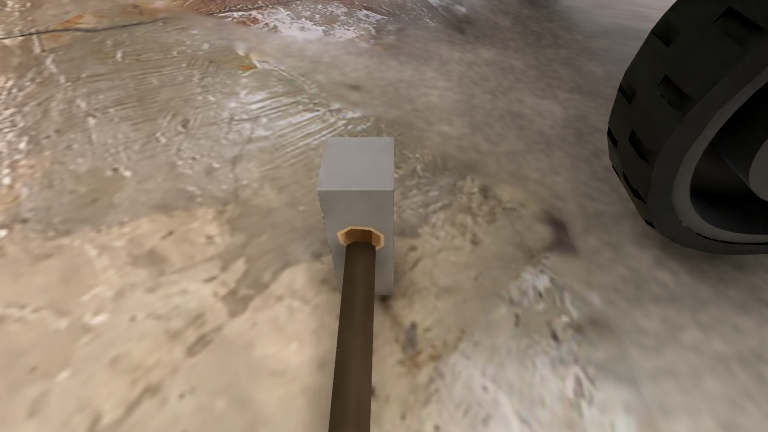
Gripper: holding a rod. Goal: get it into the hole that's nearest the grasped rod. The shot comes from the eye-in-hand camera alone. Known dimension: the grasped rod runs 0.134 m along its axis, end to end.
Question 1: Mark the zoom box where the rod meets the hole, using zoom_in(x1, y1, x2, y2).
zoom_in(290, 200, 420, 330)
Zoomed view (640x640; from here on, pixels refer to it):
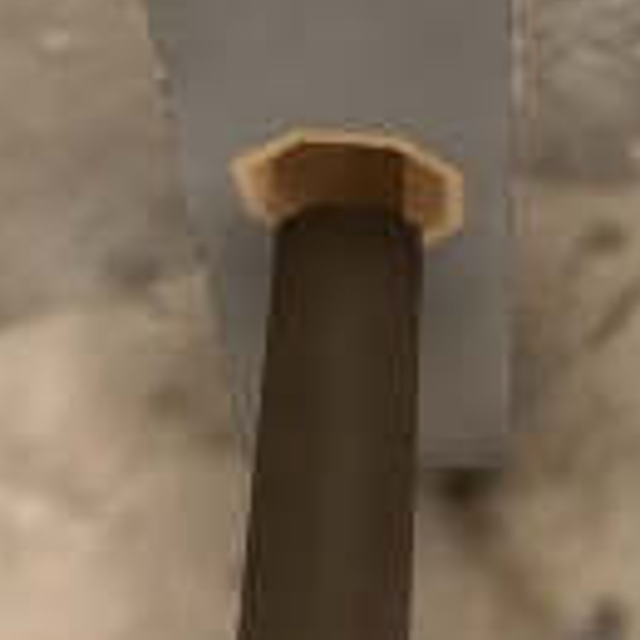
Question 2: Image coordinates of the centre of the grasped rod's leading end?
x=350, y=238
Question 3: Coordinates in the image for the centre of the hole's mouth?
x=349, y=195
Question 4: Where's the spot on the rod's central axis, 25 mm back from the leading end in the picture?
x=331, y=545
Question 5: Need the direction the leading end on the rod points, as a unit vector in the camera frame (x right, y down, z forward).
[0.02, -0.78, 0.62]
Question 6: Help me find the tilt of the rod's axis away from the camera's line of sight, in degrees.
57°
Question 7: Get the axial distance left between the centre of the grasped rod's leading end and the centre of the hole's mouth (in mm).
0.4 mm
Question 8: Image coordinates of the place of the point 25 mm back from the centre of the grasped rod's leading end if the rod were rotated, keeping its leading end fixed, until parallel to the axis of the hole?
x=329, y=538
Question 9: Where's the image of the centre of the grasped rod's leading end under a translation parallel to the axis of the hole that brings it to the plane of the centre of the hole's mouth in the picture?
x=351, y=234
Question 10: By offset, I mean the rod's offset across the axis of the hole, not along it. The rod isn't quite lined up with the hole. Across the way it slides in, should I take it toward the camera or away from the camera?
toward
